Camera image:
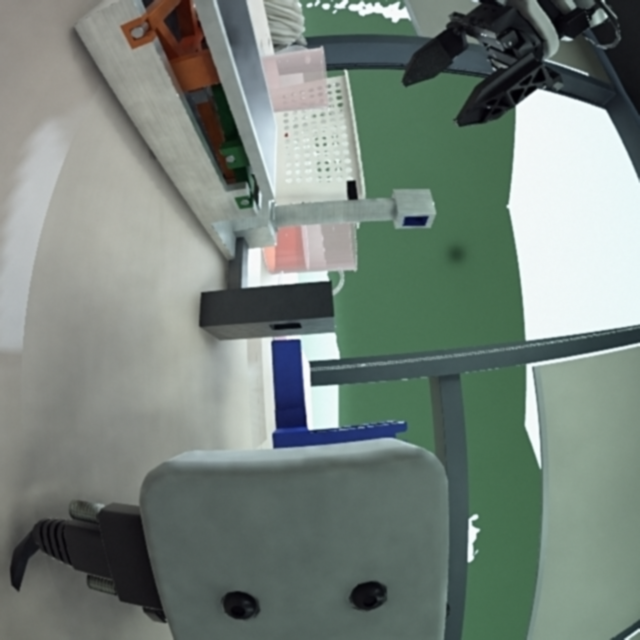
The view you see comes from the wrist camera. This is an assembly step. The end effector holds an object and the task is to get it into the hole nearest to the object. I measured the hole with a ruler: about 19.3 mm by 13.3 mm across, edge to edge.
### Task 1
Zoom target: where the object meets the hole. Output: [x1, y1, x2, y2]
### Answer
[210, 270, 380, 440]
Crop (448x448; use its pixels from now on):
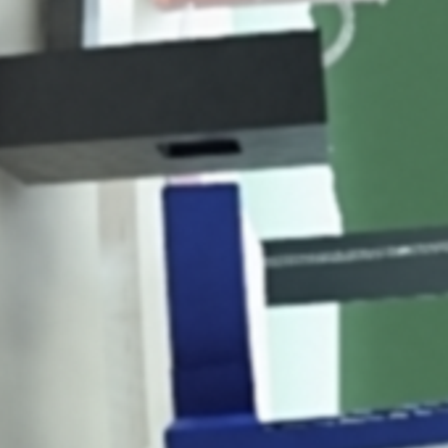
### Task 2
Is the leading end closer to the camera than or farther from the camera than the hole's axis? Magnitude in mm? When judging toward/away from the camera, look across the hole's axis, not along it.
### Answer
Hard to tell from this view: probably between 3.0 mm closer and 7.0 mm farther. I'd look again from closer, or from another side.
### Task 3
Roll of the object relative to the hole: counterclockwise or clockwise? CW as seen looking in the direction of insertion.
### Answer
Clockwise
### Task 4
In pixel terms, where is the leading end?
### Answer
(200,187)
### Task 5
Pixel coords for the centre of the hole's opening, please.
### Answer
(199,149)
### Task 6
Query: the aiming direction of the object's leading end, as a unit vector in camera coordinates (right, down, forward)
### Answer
[-0.08, -0.96, 0.26]
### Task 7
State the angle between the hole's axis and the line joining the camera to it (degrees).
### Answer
74°
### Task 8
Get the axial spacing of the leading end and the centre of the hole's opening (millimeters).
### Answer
9.2 mm
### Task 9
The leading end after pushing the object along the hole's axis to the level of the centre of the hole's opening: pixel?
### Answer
(199,149)
